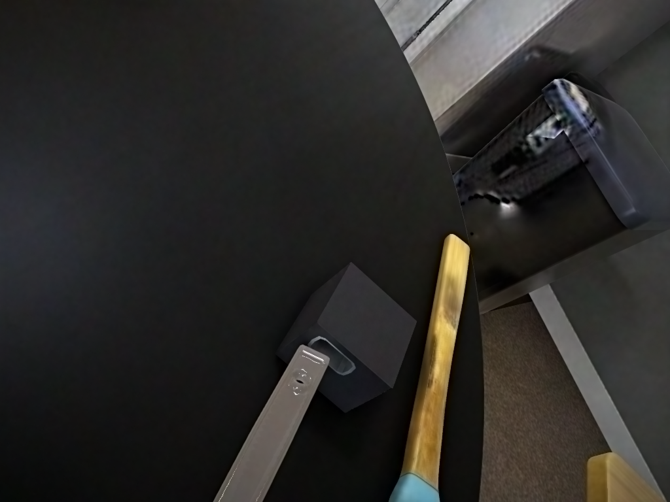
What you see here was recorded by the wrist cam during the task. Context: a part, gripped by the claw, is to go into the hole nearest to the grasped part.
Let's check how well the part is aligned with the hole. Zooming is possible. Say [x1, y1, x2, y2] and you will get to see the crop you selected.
[240, 300, 400, 460]
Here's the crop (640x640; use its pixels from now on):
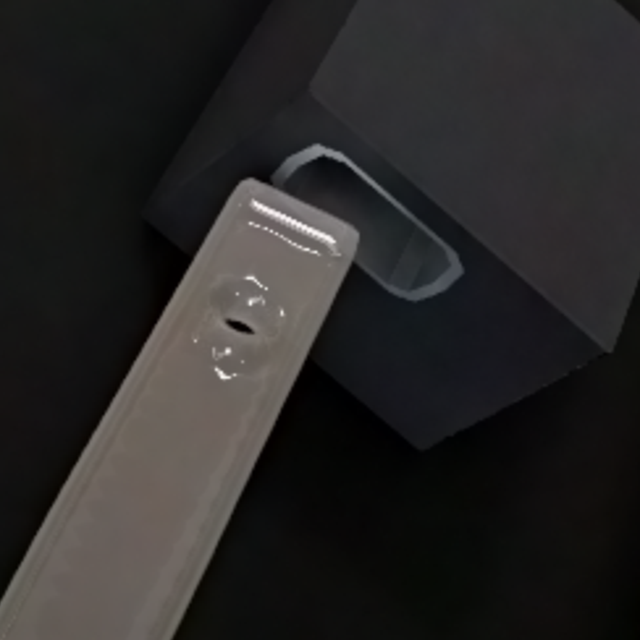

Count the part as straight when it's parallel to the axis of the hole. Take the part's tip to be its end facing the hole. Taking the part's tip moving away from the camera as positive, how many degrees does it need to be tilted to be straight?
-7°

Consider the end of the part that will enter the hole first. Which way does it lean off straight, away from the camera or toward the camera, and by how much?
Away from the camera, 7°

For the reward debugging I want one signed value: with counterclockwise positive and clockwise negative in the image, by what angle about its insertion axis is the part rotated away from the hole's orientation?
22°

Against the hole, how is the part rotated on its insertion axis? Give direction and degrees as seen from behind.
Anticlockwise 22°

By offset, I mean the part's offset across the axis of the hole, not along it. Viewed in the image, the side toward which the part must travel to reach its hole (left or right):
Right

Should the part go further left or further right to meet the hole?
right
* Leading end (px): (299, 212)
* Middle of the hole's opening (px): (366, 224)
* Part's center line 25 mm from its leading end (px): (221, 356)
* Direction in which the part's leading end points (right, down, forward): [0.30, -0.46, 0.83]
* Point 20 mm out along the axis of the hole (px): (302, 351)
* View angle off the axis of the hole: 50°
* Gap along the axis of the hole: 3 mm
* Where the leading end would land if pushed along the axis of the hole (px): (309, 193)
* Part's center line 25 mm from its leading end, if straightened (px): (211, 373)
